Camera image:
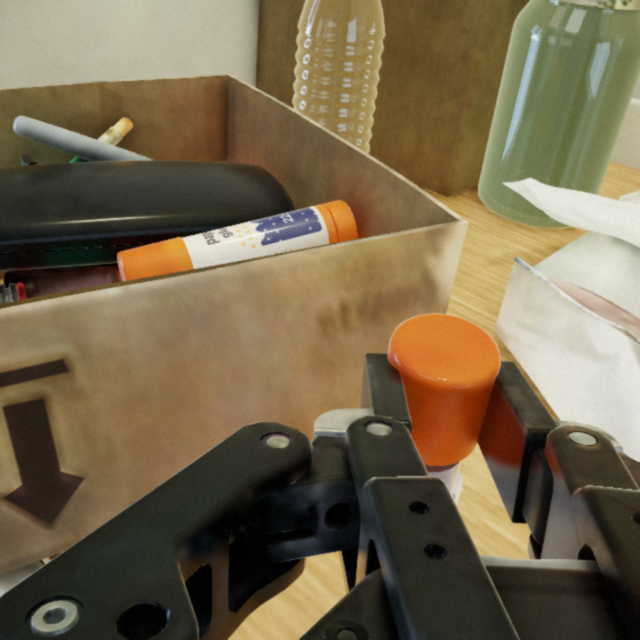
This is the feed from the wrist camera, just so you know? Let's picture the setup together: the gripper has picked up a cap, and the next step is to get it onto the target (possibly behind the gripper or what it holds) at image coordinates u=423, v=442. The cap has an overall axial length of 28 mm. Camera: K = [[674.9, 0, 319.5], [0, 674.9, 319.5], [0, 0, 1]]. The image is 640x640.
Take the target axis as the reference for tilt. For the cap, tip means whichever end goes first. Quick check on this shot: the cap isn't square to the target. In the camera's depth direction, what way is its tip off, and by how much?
Away from the camera, 6°
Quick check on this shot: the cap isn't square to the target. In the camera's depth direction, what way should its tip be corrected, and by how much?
Toward the camera, 6°
